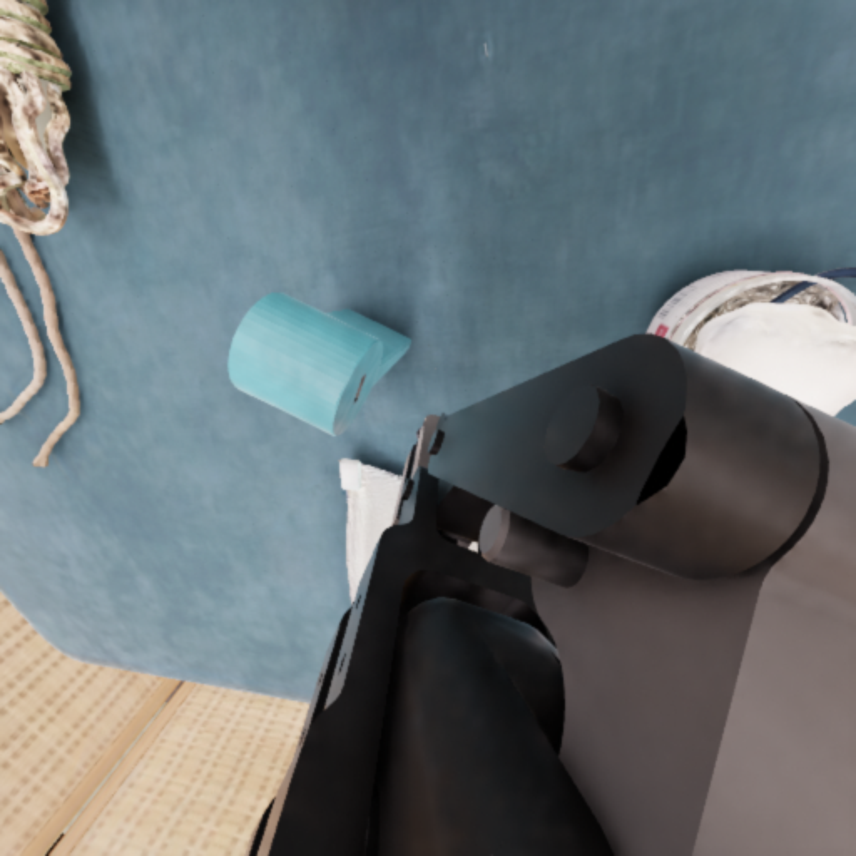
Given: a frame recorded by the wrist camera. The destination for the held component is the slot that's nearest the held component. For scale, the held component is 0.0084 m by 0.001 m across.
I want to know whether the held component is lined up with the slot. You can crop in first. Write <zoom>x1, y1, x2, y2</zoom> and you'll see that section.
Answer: <zoom>300, 350, 470, 520</zoom>
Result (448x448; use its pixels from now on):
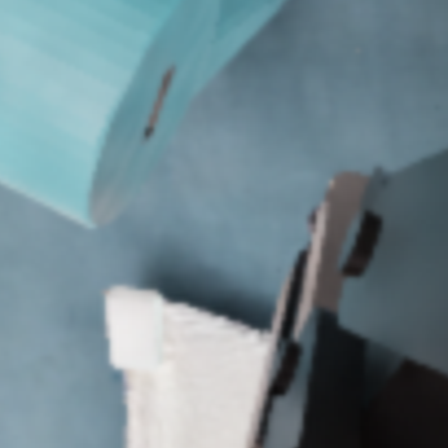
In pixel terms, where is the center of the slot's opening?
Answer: (158, 104)
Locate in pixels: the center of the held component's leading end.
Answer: (310, 215)
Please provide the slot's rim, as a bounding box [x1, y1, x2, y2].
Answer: [141, 65, 175, 143]
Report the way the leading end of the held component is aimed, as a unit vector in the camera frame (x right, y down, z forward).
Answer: [-0.90, -0.43, 0.02]
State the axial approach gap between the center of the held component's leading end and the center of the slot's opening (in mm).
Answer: 25.2 mm
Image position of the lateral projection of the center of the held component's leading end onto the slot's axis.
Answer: (324, 185)
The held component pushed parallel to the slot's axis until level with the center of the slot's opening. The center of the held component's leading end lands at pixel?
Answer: (143, 134)
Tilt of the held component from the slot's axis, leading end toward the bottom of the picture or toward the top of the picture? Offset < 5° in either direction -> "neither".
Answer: neither
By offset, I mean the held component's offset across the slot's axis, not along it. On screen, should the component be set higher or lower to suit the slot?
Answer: higher
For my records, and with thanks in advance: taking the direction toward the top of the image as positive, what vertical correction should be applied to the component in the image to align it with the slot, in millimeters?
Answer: +4.5 mm
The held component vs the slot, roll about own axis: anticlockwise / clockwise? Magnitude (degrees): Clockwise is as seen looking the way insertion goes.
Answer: Unclear from this view: probably between 2° anticlockwise and 36° anticlockwise. I'd look again from closer, or from another side.
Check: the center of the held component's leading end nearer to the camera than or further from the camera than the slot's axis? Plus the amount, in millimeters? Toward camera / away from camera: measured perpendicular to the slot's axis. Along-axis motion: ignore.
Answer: Unclear from this view: probably between 10.0 mm nearer and 1.0 mm further. A closer look or another angle would help.
